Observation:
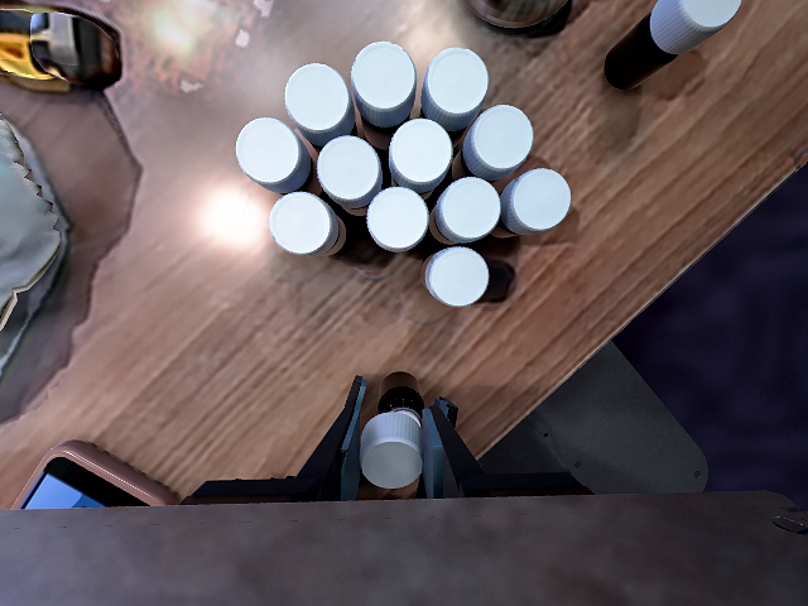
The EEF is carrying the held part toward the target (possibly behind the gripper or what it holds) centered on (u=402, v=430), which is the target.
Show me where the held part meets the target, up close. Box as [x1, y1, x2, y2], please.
[330, 380, 460, 510]
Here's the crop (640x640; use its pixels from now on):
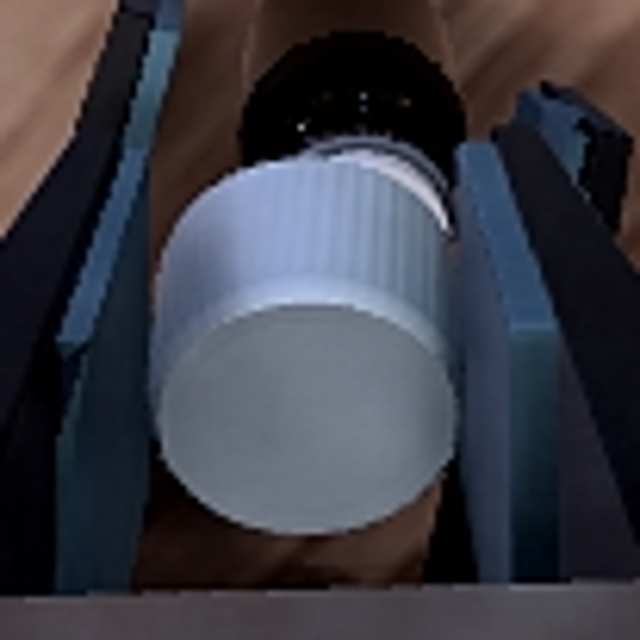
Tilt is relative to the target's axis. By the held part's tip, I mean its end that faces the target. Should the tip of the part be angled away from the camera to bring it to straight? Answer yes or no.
yes
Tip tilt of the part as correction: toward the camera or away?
As correction, the tip should be tilted 13° away from the camera.
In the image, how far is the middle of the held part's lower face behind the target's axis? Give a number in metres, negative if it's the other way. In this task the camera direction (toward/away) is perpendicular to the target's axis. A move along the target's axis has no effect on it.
-0.0002
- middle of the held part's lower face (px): [308, 281]
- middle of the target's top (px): [361, 247]
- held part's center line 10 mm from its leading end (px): [308, 365]
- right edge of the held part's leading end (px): [458, 274]
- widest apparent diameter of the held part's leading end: 301 px
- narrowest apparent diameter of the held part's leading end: 241 px
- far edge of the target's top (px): [364, 332]
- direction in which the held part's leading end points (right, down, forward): [-0.03, -0.34, 0.94]
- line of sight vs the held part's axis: 42°
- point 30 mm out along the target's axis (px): [375, 444]
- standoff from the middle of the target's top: 0.0060 m
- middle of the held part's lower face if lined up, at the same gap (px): [363, 280]
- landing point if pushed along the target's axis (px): [308, 248]
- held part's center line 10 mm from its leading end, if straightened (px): [309, 342]
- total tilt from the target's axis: 13°
